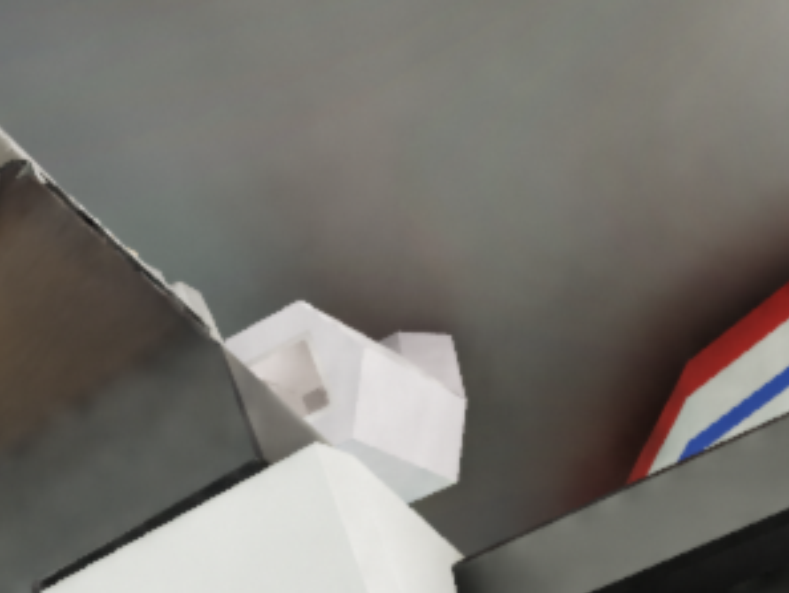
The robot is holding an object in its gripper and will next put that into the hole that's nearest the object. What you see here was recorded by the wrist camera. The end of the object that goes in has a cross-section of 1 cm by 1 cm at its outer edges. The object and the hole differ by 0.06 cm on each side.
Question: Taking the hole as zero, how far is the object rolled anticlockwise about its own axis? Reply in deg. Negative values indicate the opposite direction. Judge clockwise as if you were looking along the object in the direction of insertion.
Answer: 3
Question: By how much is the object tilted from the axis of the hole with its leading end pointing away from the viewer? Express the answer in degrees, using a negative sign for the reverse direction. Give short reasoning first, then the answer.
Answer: If it were straight, the object would be seen about 34° from end-on
It's seen about 29° from end-on
Its tail end leans 34 - 29 = 5° toward the viewer, so its leading end points away from the viewer
Final answer: 5
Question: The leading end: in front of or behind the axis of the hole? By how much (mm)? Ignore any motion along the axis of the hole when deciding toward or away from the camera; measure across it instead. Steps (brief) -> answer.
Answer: Leading end at [195, 347], hole at [286, 386]
Gap along the axis ≈ 32.9 mm
Pushed straight in, it lands at [308, 398]
Its miss has a component of 24.9 px toward the viewer
Scale that way ≈ 6.0 px/mm
Offset = 24.9 / 6.0 = 4.1 mm
Final answer: in front, 4.1 mm
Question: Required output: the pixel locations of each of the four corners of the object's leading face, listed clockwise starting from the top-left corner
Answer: [157, 335], [209, 304], [234, 359], [180, 390]
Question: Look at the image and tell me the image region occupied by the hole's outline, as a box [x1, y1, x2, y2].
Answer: [243, 338, 331, 435]
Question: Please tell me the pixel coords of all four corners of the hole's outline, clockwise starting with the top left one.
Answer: [243, 370], [305, 338], [331, 403], [267, 435]
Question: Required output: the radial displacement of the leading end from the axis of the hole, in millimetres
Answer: 4.1 mm
